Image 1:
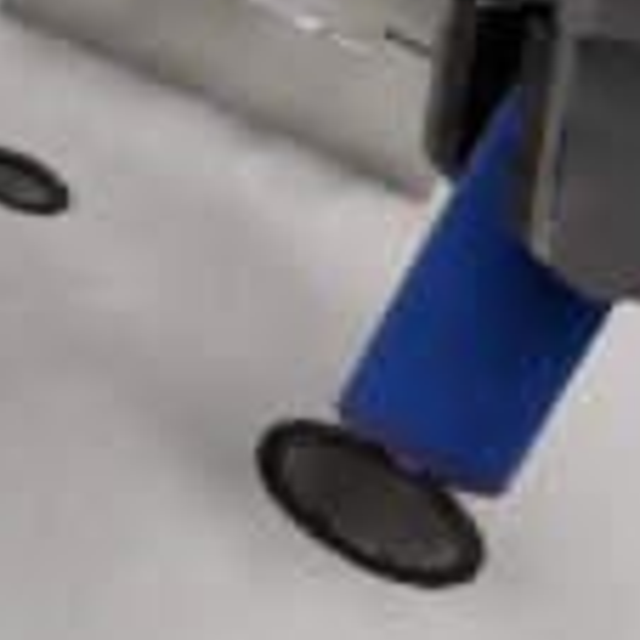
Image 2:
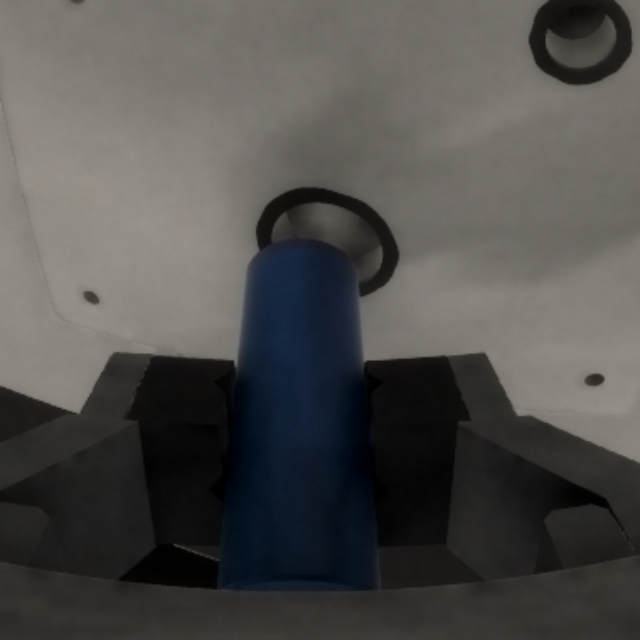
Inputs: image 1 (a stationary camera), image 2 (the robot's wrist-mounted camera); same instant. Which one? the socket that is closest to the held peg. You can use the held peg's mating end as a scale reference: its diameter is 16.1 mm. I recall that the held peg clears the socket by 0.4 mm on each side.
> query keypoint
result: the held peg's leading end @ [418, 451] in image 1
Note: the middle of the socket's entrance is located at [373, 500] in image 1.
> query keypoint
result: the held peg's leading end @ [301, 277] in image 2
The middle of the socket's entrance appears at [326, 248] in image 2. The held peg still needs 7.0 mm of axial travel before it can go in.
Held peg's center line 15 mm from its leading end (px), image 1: [506, 292]
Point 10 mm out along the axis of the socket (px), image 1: [430, 409]
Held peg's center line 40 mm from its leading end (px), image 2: [300, 524]
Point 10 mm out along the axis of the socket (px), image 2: [310, 291]
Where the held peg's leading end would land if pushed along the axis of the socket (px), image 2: [313, 247]
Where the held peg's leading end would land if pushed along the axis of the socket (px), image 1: [378, 515]
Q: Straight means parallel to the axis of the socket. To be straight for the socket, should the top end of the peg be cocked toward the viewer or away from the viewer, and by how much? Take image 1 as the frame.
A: Toward the viewer, 14°
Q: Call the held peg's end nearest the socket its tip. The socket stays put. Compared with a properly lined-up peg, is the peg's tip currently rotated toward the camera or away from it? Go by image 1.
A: The tip is rotated 14° toward the camera.
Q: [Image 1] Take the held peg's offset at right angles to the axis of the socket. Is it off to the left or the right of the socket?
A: right
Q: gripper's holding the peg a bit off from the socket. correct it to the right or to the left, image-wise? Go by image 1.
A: to the left
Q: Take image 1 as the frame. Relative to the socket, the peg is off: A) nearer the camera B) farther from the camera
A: A
